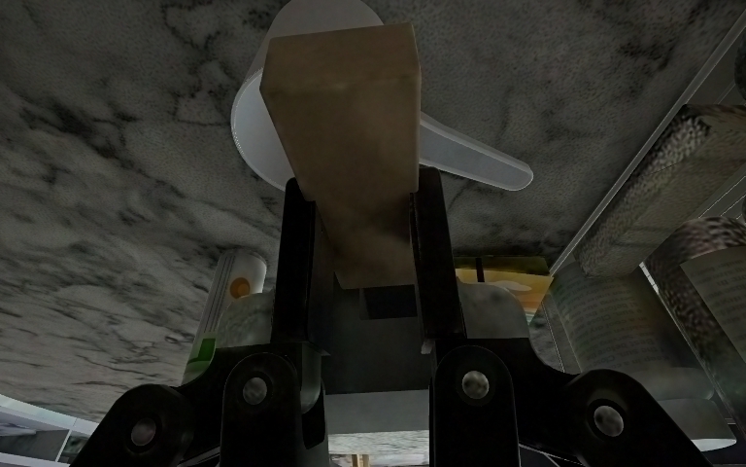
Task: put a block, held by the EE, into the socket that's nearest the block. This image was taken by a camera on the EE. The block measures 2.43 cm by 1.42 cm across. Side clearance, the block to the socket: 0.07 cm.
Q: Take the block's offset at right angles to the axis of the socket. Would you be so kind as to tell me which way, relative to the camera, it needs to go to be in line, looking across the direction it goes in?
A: Toward the camera

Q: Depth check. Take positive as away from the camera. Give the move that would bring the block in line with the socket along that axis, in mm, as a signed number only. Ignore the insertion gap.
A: -8

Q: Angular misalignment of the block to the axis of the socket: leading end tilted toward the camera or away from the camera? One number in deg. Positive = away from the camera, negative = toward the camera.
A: 7

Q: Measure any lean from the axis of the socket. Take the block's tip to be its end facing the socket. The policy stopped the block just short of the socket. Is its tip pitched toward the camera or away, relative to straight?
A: Its tip is pitched away from the camera.

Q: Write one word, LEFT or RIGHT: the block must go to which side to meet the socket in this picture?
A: RIGHT

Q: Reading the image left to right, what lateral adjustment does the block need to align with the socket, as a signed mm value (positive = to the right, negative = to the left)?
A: +5 mm

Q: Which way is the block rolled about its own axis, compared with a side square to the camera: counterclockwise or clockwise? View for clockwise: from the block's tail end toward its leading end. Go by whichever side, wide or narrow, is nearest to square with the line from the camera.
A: Clockwise
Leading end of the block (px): [377, 267]
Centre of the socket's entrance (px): [397, 296]
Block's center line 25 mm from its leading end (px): [370, 227]
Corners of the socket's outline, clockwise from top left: [359, 279], [433, 273], [439, 315], [359, 320]
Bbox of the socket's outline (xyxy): [359, 273, 439, 320]
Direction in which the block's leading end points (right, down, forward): [0.09, 0.53, 0.84]
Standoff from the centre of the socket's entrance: 7 mm
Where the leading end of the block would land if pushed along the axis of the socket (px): [379, 279]
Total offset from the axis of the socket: 9 mm
